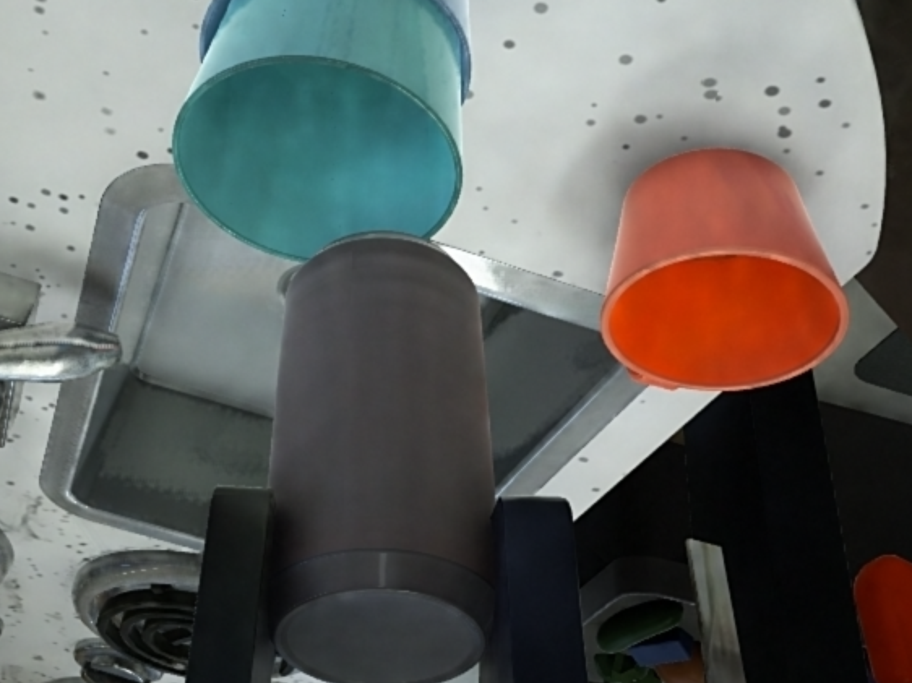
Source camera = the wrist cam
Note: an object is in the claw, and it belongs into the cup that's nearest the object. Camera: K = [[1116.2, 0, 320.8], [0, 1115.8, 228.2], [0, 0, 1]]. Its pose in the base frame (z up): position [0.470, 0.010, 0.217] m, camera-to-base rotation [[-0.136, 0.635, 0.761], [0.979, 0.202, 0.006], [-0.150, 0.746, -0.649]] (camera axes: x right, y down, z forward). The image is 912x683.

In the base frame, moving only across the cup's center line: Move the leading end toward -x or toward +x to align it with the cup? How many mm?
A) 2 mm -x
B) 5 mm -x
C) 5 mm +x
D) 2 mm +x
C
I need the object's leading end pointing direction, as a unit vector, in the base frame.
[0.11, -0.09, -0.99]
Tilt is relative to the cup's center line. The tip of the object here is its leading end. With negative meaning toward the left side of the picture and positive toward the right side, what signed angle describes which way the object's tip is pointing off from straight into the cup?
-5°
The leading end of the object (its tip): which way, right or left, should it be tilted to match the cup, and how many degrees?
Right, 5°
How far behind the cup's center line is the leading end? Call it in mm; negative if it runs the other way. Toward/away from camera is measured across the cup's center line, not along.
-5
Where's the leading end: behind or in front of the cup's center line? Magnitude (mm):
5 mm in front
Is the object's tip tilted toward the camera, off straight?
No.
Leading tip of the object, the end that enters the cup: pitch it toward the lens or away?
Toward the lens
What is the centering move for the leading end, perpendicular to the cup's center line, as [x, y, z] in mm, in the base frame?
[5.3, -13.2, 0.0]
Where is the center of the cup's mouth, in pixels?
[315, 169]
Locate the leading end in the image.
[381, 289]
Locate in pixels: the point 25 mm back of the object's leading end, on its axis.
[380, 429]
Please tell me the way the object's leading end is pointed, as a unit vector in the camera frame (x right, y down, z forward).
[0.04, -0.69, 0.73]
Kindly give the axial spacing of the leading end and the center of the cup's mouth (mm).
26
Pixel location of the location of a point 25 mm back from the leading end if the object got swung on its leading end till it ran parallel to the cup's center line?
[359, 438]
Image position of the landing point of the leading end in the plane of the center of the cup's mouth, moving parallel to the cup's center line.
[400, 164]
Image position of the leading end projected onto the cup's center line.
[288, 292]
